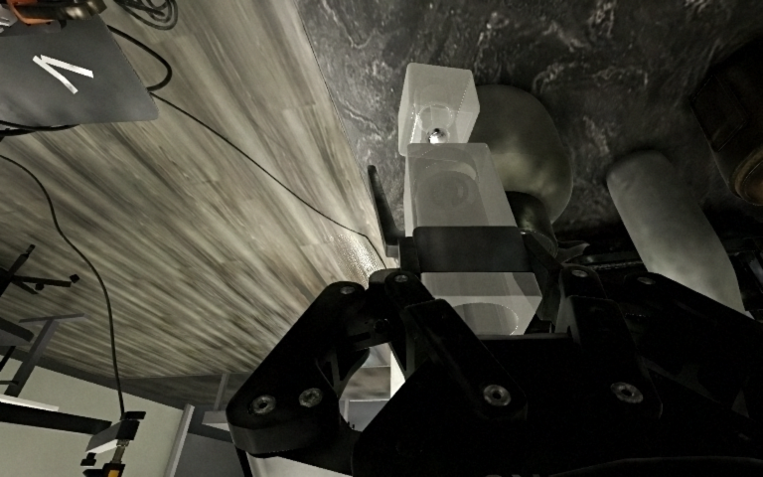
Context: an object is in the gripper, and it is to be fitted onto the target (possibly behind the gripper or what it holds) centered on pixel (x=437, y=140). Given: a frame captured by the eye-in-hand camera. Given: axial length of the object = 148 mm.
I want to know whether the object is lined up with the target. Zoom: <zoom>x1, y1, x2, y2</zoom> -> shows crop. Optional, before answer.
<zoom>380, 90, 530, 240</zoom>
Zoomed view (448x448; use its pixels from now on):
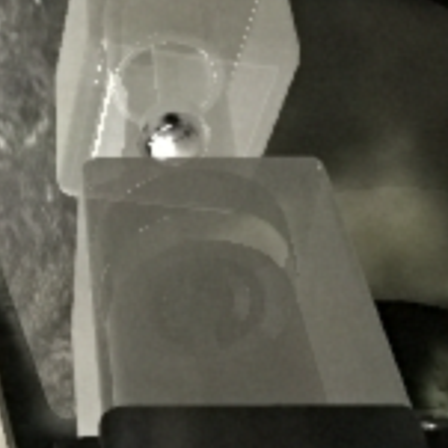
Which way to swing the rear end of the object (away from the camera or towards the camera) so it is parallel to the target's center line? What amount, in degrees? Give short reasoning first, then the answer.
If it were straight, the object would be seen about 45° from end-on
It's seen about 38° from end-on
Its rear end leans 45 - 38 = 7° towards the camera, so its leading end points away from the camera
=> 7° away
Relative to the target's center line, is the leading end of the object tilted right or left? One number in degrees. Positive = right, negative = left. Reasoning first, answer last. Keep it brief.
Leading end at (188, 254)
30 mm back along its center line: (207, 351)
If it were straight, that would be at (201, 365)
The difference has a component of 7.7 px right
At about 5.38 px/mm, that's 7.7 / 5.38 = 1.4 mm
Its rear end leans asin(1.4 / 30) = 3° that way, so its leading end points left
=> -3
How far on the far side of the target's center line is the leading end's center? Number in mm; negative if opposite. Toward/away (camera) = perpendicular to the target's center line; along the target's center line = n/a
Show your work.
Leading end at (188, 254), target at (174, 149)
Gap along the axis ≈ 33.5 mm
Pushed straight on, it lands at (177, 148)
Its miss has a component of 1.1 px towards the camera
Scale that way ≈ 3.52 px/mm
Offset = 1.1 / 3.52 = 0.3 mm
=> -0.3
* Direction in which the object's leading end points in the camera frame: [0.00, -0.73, 0.68]
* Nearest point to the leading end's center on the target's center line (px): (185, 255)
